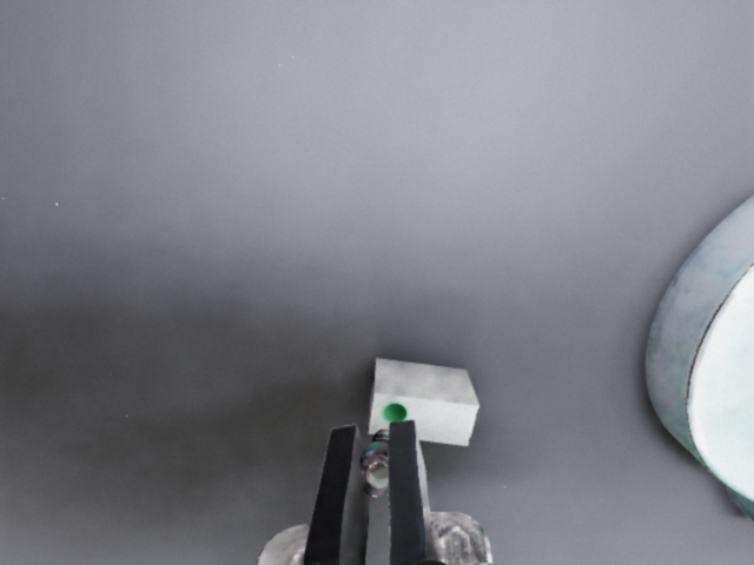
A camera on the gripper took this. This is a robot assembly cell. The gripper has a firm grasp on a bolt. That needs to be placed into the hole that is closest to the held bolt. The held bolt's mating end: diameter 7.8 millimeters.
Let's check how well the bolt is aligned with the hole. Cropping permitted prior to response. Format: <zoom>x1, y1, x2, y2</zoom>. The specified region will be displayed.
<zoom>300, 390, 470, 560</zoom>
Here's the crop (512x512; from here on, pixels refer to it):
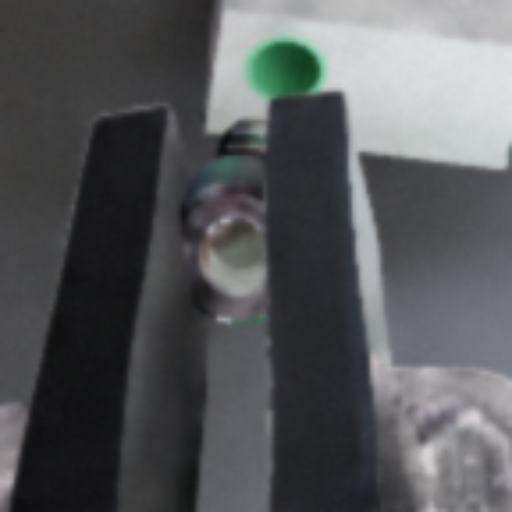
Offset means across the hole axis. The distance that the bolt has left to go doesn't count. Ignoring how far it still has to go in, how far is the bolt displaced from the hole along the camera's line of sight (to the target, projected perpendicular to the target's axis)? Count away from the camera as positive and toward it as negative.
+3.4 mm
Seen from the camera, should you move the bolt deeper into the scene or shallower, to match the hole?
Shallower
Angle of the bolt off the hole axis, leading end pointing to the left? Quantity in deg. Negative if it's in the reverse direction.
-3
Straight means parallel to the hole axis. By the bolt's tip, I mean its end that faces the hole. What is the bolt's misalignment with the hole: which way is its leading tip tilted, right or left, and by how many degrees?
Right, 3 degrees
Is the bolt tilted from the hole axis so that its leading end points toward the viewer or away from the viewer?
Away
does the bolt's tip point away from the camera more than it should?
yes
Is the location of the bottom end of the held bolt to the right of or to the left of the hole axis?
Left
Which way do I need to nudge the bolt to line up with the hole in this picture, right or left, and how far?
Right, 3.9 mm
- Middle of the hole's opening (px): x=285, y=70
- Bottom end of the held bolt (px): x=253, y=153
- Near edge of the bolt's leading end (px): x=253, y=118
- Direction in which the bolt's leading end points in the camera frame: [0.09, 0.07, 0.99]
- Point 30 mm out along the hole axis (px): x=291, y=287
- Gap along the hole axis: 9.8 mm
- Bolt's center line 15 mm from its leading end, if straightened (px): x=251, y=267
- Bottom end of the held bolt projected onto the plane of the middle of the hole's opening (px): x=254, y=92
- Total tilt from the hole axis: 23 degrees
